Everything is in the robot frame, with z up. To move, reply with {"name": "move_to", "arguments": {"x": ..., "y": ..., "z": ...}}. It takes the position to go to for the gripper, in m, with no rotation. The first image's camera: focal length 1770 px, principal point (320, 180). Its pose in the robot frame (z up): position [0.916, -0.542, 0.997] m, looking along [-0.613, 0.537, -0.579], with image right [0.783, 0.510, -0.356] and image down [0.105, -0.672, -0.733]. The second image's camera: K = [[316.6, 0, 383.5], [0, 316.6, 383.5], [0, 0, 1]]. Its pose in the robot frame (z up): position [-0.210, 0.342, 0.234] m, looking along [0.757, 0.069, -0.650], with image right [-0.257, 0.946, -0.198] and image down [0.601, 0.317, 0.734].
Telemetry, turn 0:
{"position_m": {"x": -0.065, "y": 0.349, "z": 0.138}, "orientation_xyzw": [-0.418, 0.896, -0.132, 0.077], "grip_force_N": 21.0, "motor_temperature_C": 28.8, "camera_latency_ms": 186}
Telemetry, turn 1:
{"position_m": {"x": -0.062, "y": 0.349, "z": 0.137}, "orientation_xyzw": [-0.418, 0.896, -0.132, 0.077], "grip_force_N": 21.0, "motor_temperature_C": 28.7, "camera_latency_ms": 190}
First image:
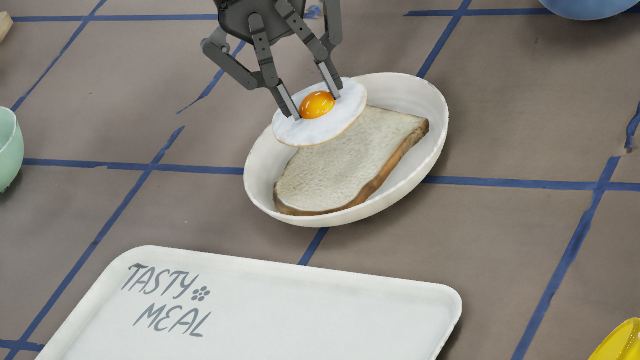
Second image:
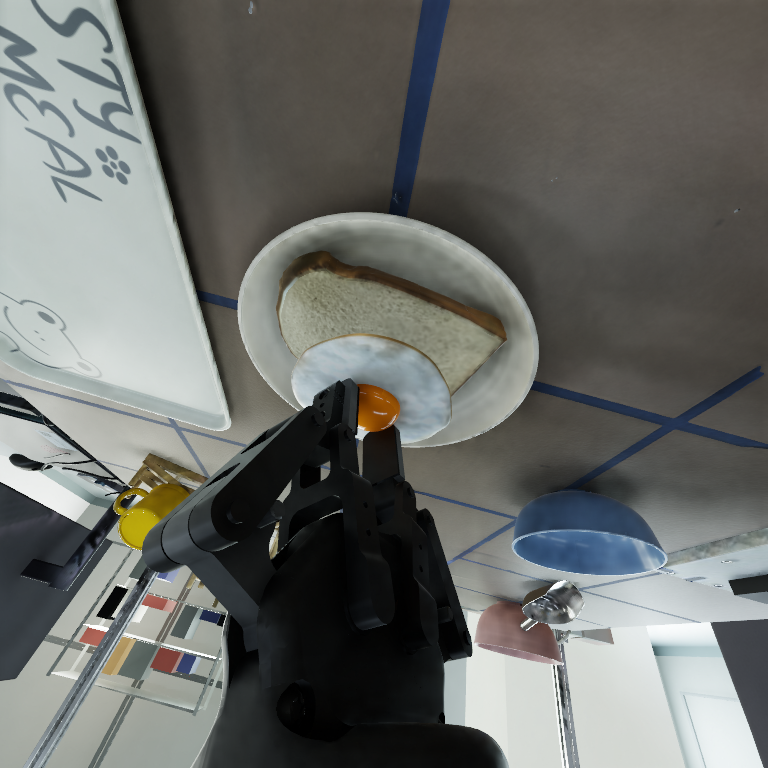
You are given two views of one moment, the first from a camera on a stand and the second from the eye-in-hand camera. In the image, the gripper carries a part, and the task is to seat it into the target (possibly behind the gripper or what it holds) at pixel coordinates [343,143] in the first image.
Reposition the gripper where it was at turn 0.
{"name": "move_to", "arguments": {"x": -0.065, "y": 0.349, "z": 0.138}}
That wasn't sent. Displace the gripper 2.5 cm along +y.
{"name": "move_to", "arguments": {"x": -0.062, "y": 0.374, "z": 0.137}}
